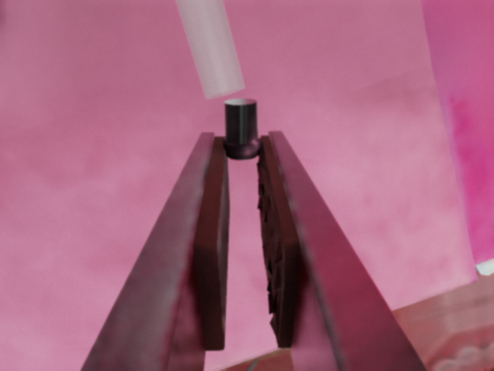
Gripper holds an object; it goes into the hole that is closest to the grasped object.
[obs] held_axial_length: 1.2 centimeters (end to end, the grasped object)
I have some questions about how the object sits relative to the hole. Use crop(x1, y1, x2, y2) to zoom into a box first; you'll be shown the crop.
crop(180, 50, 290, 160)
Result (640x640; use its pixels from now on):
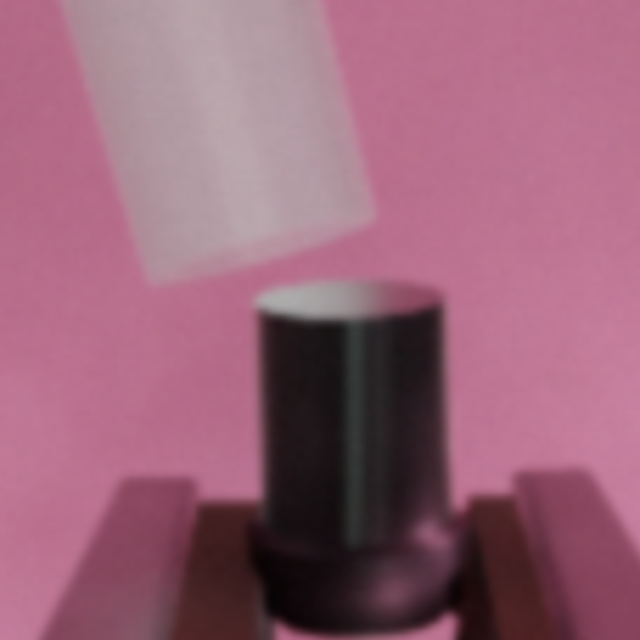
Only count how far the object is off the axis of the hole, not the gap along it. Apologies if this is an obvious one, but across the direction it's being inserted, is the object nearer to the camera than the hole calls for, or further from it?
nearer
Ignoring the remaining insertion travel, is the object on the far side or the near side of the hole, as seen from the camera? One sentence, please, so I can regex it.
It is on the near side.
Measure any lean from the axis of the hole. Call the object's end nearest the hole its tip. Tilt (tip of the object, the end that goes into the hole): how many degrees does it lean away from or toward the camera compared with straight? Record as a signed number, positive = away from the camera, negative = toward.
-4°
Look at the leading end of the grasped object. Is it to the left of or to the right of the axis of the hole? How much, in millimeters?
Right, 2.8 mm
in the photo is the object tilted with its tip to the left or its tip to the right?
right
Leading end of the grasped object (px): [349, 298]
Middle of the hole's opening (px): [260, 248]
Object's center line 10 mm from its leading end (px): [359, 560]
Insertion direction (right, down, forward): [-0.25, -0.89, -0.39]
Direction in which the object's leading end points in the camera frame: [-0.03, -0.90, -0.44]
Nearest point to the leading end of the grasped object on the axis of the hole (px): [273, 293]
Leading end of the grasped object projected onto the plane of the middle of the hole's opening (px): [336, 248]
